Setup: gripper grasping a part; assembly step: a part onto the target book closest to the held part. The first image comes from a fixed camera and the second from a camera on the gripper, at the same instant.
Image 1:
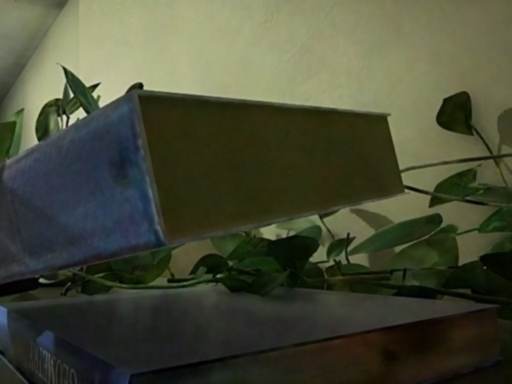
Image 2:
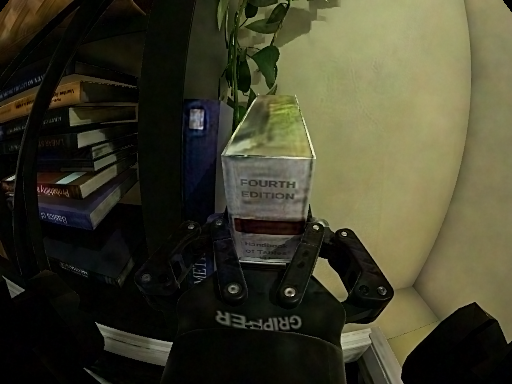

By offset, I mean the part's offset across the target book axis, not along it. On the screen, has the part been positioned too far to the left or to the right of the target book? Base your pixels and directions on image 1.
It has been positioned too far to the left.
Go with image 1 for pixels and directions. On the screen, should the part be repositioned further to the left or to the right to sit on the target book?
It should be repositioned further to the right.
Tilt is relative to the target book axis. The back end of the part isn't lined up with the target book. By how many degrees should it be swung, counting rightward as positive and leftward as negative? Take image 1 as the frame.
+11°
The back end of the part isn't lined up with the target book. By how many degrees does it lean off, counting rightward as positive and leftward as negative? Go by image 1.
-11°
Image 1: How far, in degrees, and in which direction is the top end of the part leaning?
11° to the left
